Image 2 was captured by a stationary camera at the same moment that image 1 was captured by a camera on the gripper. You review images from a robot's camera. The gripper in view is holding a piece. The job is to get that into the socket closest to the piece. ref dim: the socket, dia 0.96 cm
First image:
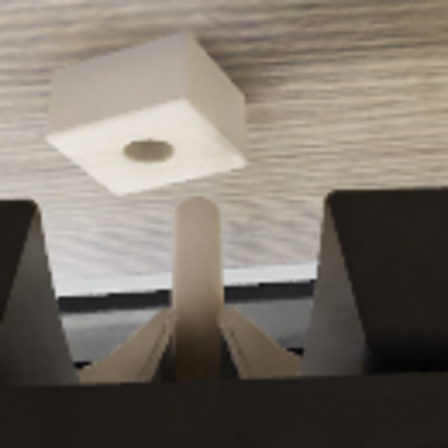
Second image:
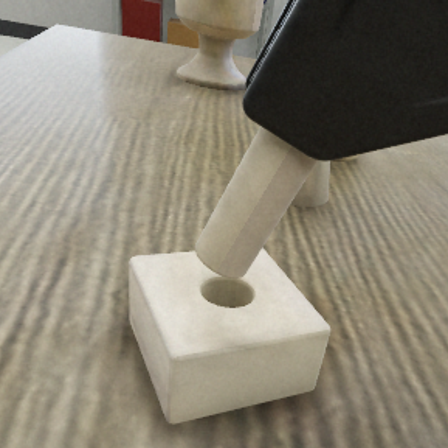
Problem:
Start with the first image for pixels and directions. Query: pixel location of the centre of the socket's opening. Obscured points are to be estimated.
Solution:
(148, 153)
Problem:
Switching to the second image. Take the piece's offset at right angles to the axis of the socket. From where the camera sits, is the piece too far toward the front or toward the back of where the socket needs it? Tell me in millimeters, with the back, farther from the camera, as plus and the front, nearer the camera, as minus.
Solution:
-9 mm
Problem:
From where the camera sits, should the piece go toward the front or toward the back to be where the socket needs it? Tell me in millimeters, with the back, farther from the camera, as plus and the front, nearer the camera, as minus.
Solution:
+9 mm
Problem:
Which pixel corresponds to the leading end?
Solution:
(219, 261)
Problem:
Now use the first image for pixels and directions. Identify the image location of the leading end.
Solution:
(197, 214)
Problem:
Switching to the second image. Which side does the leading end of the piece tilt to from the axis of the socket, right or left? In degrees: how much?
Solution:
21.5 degrees left
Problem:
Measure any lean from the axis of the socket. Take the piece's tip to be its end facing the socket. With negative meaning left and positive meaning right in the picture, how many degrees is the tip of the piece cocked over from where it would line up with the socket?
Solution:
-21.5°
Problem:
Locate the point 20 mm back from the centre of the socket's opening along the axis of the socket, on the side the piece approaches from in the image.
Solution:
(241, 185)
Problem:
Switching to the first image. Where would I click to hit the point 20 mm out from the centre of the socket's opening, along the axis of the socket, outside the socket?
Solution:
(145, 261)
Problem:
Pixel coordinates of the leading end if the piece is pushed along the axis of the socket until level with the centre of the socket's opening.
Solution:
(196, 156)
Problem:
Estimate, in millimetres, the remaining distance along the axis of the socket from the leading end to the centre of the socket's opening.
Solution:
11 mm
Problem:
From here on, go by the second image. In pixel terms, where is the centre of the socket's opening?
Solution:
(228, 290)
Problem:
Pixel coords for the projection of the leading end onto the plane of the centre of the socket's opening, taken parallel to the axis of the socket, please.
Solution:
(213, 318)
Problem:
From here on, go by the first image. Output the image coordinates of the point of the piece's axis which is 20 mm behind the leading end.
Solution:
(196, 309)
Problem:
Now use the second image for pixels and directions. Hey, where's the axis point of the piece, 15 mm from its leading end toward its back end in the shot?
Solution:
(268, 180)
